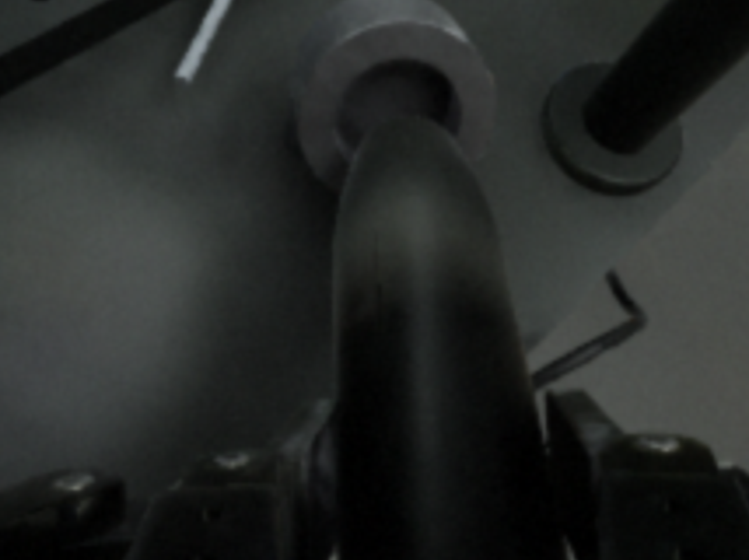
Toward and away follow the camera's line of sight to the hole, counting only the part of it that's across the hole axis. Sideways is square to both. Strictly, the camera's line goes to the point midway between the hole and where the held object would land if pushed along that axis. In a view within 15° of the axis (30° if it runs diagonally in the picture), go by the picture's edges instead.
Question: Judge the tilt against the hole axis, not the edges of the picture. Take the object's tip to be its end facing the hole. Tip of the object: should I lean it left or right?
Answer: Left.
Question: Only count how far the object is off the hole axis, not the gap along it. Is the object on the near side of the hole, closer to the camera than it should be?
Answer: No
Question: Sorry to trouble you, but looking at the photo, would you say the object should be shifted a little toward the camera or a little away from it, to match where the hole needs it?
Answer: toward
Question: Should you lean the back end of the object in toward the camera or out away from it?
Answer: toward
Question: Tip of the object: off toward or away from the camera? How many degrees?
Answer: Toward, 13°
